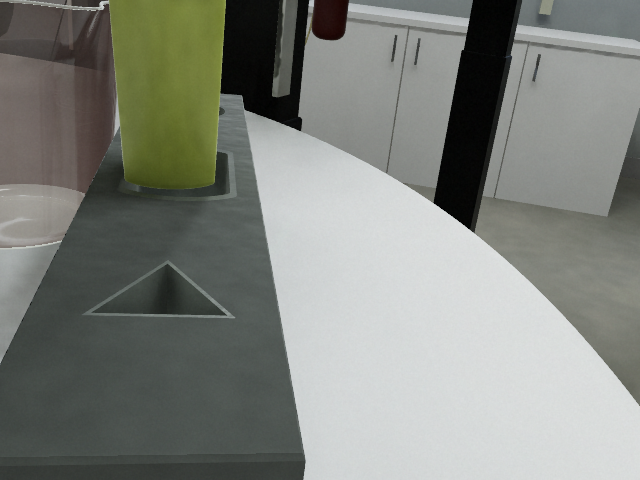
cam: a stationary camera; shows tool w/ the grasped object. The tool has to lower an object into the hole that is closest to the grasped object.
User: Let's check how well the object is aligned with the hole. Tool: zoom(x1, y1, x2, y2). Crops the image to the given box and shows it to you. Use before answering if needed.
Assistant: zoom(20, 30, 300, 310)
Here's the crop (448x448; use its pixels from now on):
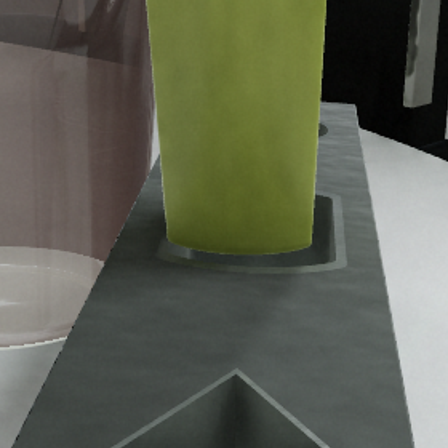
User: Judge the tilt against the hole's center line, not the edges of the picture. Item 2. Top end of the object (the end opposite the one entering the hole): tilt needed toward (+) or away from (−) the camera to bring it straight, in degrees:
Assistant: -2°
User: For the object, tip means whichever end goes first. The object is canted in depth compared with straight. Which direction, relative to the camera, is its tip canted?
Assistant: Away from the camera
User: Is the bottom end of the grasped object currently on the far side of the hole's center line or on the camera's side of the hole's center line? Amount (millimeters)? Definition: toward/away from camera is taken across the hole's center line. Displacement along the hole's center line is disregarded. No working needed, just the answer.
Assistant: camera's side, 3 mm
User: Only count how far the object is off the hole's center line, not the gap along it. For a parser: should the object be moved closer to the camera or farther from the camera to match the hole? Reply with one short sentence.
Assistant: It should be moved farther from the camera.
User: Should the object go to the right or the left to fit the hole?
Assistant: It should go to the right.
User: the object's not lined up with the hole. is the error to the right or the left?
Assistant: to the left
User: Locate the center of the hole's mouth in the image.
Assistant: (257, 222)
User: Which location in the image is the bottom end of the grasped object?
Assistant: (244, 220)
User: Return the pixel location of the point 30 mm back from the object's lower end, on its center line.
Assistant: (243, 37)
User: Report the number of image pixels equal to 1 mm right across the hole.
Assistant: 6.0
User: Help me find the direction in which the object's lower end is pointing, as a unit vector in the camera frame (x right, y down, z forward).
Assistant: [-0.09, 0.90, 0.43]
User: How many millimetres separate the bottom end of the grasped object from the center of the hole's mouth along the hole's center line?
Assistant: 1 mm
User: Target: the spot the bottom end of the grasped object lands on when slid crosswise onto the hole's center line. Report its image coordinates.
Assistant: (258, 216)
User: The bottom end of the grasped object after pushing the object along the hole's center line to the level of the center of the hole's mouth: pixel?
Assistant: (244, 227)
